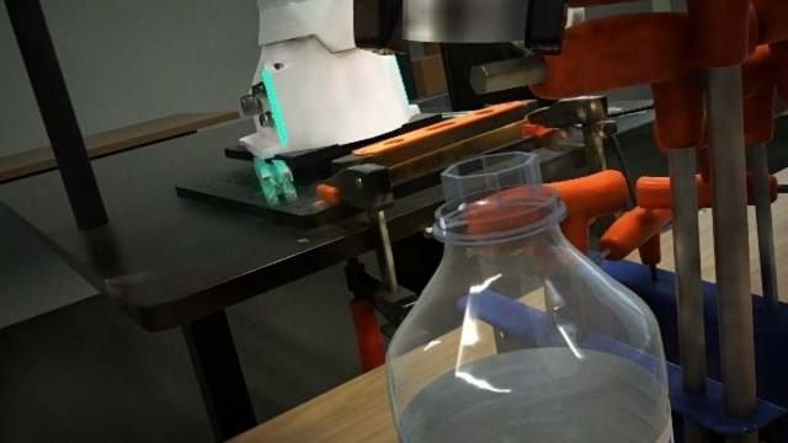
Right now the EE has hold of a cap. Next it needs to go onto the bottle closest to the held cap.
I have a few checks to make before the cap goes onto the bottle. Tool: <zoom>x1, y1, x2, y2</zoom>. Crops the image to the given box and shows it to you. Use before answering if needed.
<zoom>320, 0, 580, 260</zoom>
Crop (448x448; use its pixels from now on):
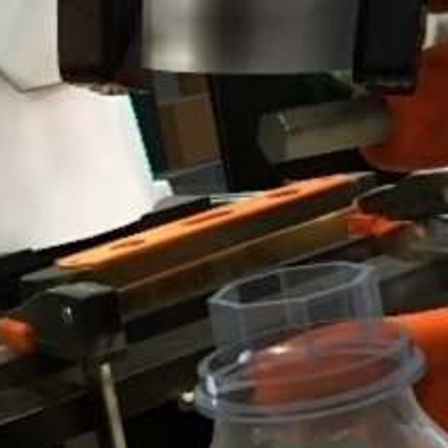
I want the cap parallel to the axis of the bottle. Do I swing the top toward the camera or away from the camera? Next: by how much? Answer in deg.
Away, 1°
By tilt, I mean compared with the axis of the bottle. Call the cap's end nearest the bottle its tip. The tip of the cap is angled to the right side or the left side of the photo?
It is angled to the left side.
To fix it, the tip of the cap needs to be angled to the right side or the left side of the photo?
It needs to be angled to the right side.
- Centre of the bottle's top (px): (290, 283)
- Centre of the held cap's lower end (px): (248, 66)
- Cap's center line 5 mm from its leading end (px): (249, 23)
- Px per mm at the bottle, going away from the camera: 1.6
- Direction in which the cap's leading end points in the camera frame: [0.00, 0.95, 0.30]
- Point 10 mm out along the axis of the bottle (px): (276, 207)
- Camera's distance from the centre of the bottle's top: 16.7 cm
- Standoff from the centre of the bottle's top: 27.7 mm
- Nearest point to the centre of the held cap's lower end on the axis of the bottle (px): (251, 65)
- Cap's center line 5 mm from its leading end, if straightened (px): (240, 24)
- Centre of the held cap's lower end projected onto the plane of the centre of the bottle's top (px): (287, 283)
